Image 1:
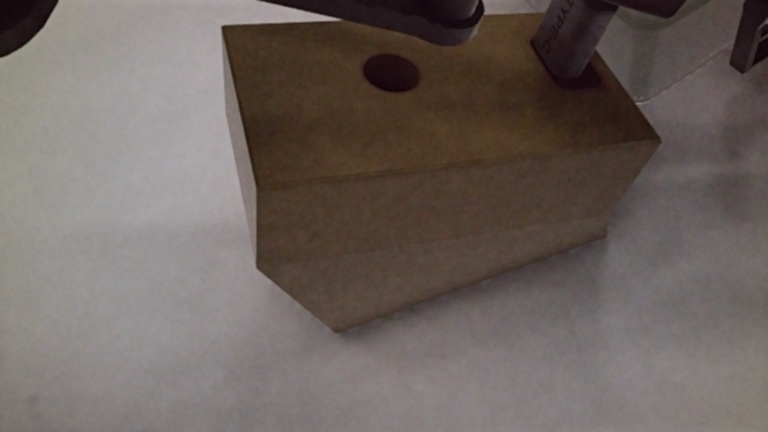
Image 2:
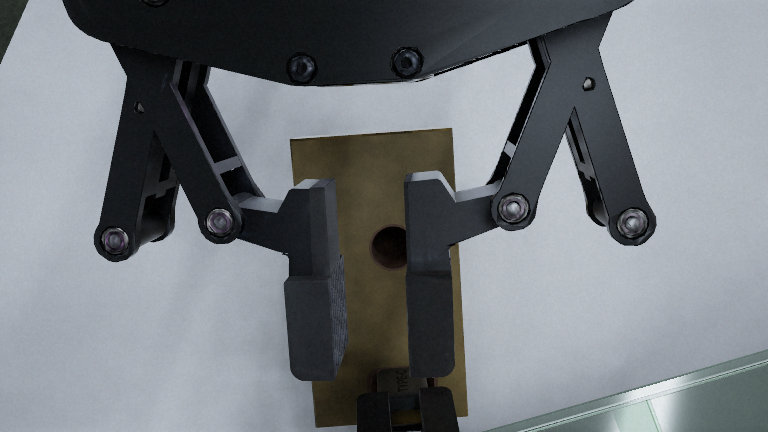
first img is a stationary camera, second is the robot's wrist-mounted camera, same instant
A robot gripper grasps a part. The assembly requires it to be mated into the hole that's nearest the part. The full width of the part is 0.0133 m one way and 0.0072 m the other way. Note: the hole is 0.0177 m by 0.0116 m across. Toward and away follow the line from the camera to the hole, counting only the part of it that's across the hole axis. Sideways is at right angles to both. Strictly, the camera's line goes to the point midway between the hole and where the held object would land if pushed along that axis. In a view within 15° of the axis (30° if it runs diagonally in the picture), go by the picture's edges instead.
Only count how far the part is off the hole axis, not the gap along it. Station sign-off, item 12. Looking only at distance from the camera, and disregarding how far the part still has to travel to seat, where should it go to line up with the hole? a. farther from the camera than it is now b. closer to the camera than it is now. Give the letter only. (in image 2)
a
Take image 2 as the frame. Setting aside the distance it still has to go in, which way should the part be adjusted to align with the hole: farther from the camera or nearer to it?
Farther
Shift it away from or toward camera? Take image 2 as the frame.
Away
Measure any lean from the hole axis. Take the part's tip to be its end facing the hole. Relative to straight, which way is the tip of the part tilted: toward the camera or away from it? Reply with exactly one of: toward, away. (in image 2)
toward
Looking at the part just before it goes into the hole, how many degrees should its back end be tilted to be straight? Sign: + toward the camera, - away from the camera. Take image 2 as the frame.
+4°
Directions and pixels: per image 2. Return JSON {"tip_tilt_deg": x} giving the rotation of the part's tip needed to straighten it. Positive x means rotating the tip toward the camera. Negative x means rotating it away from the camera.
{"tip_tilt_deg": -4}
